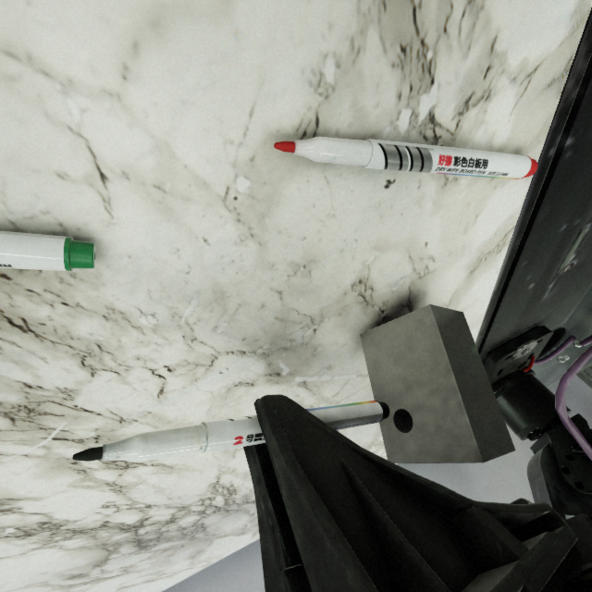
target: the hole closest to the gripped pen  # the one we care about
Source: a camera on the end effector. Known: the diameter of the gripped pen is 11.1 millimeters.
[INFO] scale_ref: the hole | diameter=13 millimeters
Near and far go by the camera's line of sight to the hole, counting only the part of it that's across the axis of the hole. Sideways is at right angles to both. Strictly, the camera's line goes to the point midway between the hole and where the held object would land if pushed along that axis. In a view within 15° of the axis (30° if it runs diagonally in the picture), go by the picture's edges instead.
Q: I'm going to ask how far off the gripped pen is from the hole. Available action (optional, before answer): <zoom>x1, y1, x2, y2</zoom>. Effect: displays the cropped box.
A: <zoom>330, 340, 450, 460</zoom>
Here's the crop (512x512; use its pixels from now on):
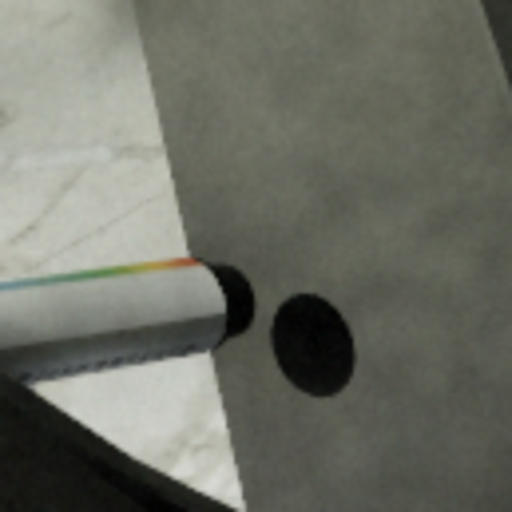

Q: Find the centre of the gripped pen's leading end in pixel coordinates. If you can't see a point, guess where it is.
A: (228, 299)

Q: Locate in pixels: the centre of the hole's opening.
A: (311, 345)

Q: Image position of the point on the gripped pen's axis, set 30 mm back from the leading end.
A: (61, 324)

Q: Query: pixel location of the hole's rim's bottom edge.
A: (324, 397)

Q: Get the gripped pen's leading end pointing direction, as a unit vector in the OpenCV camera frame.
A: [0.80, 0.13, 0.59]

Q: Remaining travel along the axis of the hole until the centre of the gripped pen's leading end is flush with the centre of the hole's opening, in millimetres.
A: 19.2 mm

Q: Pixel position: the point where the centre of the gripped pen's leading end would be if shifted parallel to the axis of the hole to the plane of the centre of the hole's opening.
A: (318, 289)

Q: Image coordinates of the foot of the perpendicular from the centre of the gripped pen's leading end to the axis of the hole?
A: (220, 358)

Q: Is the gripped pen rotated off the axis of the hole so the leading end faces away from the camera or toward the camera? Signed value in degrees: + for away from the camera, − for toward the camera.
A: 0

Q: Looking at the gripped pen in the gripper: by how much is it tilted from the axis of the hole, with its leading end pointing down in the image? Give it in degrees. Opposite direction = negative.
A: -1

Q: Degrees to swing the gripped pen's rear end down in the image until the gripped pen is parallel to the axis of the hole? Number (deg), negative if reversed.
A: -1

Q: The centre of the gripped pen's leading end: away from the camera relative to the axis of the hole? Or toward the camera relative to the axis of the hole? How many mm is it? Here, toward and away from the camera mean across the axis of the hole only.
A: toward, 3.2 mm

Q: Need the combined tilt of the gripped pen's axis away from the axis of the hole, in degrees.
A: 1°
